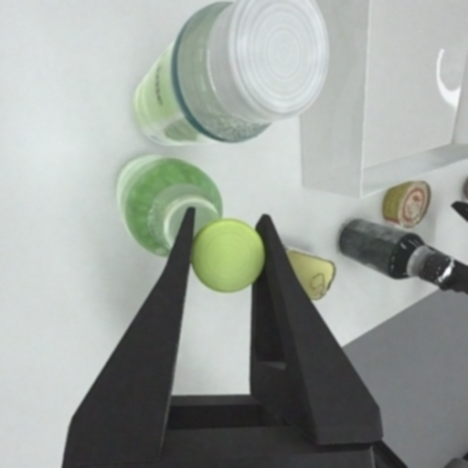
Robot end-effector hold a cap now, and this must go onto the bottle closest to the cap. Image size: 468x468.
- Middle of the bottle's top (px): [199, 233]
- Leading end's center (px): [225, 253]
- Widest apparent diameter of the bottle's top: 53 px
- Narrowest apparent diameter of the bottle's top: 48 px
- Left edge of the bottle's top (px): [173, 237]
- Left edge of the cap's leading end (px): [190, 259]
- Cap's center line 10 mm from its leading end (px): [228, 255]
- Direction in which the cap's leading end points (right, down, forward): [-0.15, -0.01, 0.99]
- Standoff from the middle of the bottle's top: 19.1 mm
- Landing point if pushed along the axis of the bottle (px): [209, 239]
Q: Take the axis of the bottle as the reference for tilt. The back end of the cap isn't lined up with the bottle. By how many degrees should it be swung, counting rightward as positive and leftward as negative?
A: +17°
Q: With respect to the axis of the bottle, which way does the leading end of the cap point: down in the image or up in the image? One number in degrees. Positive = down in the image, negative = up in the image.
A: 18
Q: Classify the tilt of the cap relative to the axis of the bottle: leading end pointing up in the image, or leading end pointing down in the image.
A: Down
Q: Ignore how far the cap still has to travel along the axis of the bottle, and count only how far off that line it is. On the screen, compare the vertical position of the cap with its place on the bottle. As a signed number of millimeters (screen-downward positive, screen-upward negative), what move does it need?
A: -4.3 mm
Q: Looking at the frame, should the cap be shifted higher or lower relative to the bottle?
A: Higher
